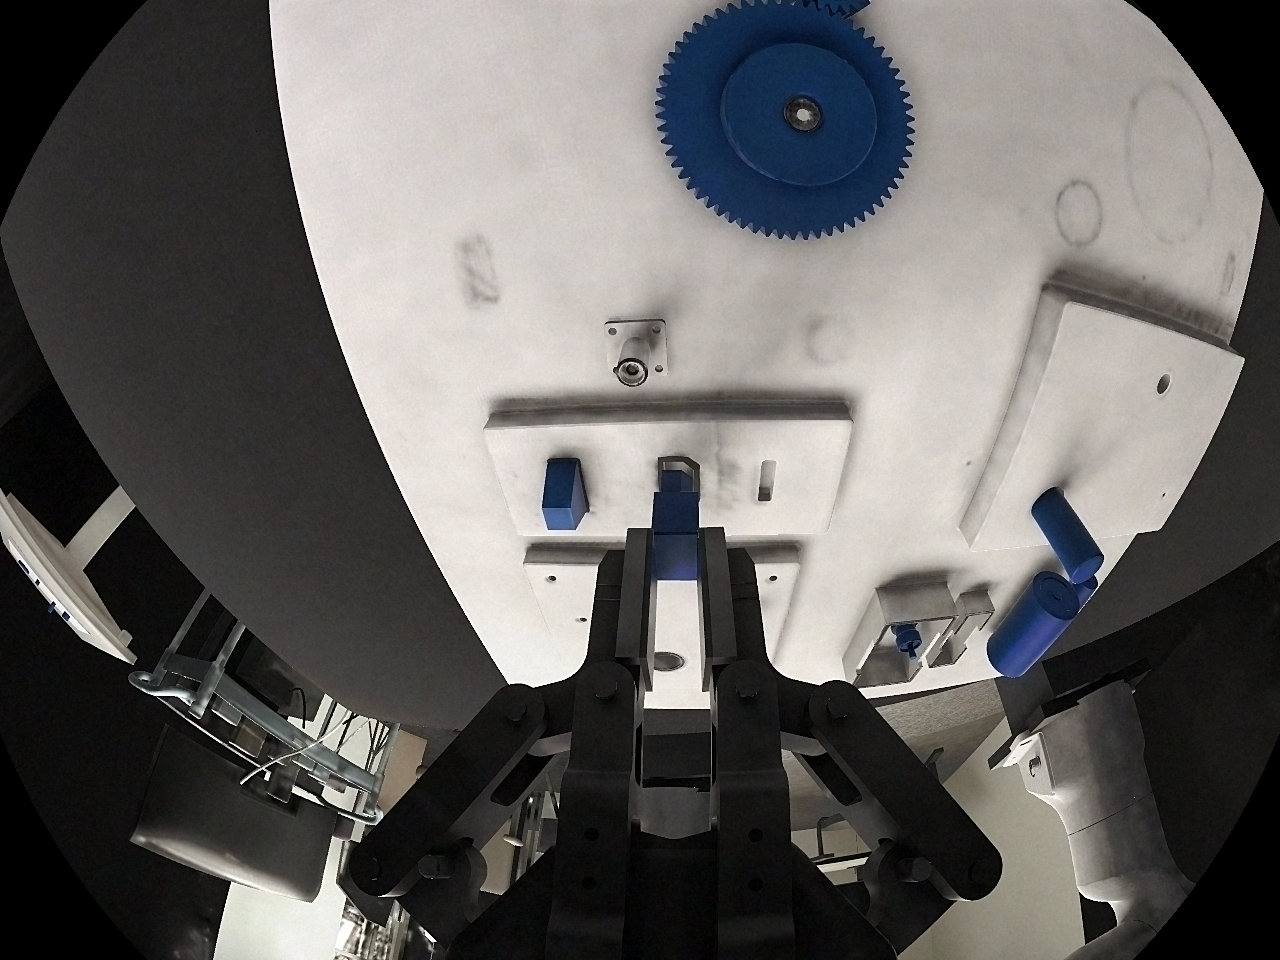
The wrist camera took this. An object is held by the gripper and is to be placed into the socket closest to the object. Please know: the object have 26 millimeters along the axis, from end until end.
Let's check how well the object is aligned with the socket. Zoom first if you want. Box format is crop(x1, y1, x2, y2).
crop(590, 400, 770, 580)
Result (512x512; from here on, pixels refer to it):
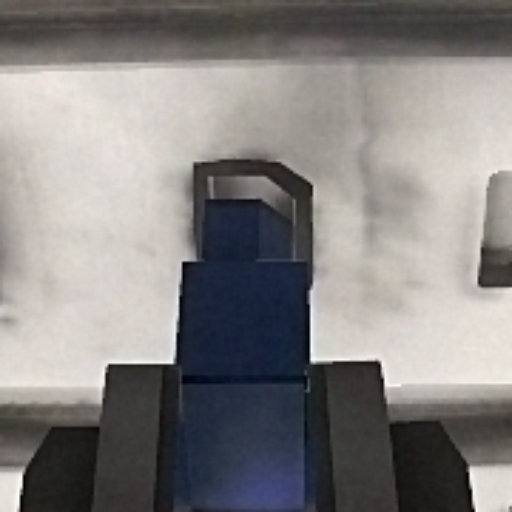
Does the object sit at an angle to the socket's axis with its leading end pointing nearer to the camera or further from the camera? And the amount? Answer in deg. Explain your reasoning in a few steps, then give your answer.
If it were straight, the object would be seen about 41° from end-on
It's seen about 44° from end-on
Its back end leans 44 - 41 = 3° further from the camera, so its leading end points nearer to the camera
Final answer: 3° nearer
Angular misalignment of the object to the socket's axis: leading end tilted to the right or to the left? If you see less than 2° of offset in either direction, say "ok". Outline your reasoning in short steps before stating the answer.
Leading end at [250, 260]
20 mm back along its center line: [246, 406]
If it were straight, that would be at [248, 397]
The difference has a component of 2.1 px to the left
At about 10.46 px/mm, that's 2.1 / 10.46 = 0.2 mm
Its back end leans asin(0.2 / 20) = 1° that way, so its leading end points to the right
Final answer: ok
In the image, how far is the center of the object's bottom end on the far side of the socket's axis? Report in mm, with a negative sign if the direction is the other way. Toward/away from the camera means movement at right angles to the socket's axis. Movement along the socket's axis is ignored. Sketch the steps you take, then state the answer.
Leading end at [250, 260], socket at [253, 239]
Gap along the axis ≈ 9.9 mm
Pushed straight in, it lands at [251, 202]
Its miss has a component of 37.2 px nearer to the camera
Scale that way ≈ 6.87 px/mm
Offset = 37.2 / 6.87 = 5.4 mm
Final answer: -5.4
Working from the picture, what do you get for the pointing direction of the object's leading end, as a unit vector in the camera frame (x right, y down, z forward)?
[0.08, -0.68, 0.73]
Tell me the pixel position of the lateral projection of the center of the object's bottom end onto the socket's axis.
[252, 298]
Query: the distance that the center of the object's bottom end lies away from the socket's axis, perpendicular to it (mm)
5.4
